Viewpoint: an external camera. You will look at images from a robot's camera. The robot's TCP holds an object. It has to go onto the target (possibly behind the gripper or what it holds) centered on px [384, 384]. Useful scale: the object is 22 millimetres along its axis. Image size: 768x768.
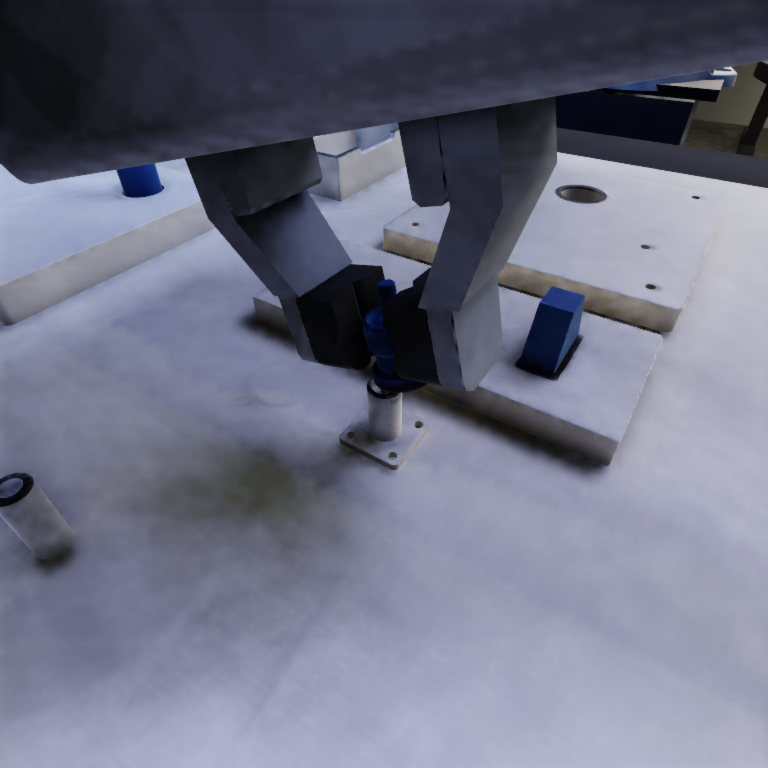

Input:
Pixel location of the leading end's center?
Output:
(405, 375)
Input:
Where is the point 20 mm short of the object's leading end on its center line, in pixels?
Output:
(387, 291)
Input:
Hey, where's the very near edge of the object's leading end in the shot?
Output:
(405, 393)
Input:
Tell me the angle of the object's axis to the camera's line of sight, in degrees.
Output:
59 deg
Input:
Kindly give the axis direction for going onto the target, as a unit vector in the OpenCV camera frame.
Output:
[0.01, 0.75, 0.66]
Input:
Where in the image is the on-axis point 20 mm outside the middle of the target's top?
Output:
(384, 312)
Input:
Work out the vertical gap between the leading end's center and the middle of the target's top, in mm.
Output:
6 mm
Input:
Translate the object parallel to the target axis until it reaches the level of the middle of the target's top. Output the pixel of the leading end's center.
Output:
(405, 396)
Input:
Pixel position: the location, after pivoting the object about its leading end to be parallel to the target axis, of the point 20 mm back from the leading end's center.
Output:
(408, 296)
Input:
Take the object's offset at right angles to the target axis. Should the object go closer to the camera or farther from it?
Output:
Farther
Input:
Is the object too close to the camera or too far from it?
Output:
Too close
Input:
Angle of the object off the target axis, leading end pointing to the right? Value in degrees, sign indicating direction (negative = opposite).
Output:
12
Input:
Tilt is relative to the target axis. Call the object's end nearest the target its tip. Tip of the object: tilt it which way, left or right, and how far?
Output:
12° to the left
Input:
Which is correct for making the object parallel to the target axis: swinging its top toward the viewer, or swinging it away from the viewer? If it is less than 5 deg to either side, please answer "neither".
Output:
toward
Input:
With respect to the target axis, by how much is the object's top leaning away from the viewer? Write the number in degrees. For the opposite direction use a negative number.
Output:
9
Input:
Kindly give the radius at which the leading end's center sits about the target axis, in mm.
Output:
6 mm
